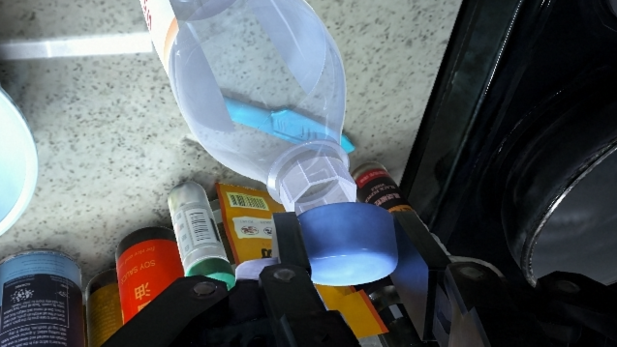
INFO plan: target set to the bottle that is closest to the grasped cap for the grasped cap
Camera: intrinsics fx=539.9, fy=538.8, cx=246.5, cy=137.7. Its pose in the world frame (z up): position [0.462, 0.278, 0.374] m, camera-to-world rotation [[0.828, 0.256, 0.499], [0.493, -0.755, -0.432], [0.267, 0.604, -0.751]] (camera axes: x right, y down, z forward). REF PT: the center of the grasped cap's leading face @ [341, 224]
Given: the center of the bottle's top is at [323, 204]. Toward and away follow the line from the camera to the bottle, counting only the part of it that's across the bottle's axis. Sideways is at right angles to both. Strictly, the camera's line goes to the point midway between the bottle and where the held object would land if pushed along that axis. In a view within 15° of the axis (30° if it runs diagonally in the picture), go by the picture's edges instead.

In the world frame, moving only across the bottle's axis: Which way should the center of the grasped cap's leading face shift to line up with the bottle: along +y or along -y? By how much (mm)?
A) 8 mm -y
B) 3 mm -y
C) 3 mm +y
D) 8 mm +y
A

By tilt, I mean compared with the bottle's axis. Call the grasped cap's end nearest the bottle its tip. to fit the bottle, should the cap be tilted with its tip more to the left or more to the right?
left

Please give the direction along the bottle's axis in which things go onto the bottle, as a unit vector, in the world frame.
[0.00, 0.00, -1.00]

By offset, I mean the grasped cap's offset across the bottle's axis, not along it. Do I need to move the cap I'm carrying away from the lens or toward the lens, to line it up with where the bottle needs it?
I need to move it away from the lens.

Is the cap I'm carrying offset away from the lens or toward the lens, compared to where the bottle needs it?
It's offset toward the lens.

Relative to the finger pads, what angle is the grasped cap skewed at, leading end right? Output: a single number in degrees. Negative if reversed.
0

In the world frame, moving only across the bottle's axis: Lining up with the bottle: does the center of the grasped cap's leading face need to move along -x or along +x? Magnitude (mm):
8 mm +x

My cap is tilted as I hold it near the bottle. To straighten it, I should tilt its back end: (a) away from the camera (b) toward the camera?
b

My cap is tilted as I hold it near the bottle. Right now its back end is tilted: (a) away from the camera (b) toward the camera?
a
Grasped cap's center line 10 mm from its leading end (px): [344, 254]
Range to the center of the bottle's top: 19.6 cm
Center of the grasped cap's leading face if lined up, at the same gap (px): [346, 245]
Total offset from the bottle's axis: 12 mm
